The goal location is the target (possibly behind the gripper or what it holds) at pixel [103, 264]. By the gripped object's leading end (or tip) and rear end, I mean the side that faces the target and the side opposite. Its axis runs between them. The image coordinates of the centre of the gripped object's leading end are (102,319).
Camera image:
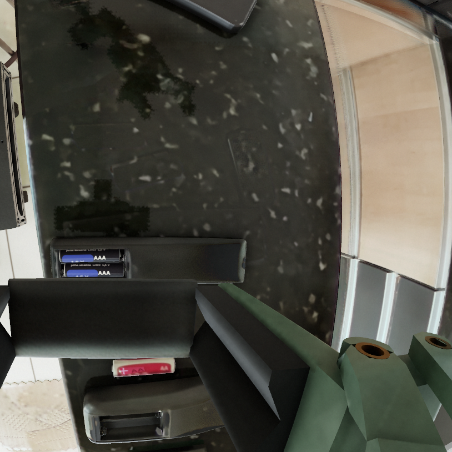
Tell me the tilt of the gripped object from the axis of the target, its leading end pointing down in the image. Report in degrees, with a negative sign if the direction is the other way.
0.8

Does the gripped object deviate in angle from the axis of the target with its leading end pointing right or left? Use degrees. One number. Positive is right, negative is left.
0.1

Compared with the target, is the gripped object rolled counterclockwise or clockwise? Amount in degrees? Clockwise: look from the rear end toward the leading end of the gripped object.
0.9 degrees clockwise

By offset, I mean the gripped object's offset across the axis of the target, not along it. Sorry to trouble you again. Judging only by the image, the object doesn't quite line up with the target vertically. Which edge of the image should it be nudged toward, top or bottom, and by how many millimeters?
Bottom, 14.8 mm

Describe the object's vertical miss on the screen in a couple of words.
Too far up
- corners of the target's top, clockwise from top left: (49,245), (156,244), (155,283), (51,284)
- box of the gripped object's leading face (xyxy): [9, 278, 195, 355]
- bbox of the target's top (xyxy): [49, 244, 156, 284]

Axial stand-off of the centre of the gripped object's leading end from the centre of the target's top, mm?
Unclear from nearly end-on: about 141 to 166 mm. A side view would settle it.
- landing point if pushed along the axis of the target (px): (101,243)
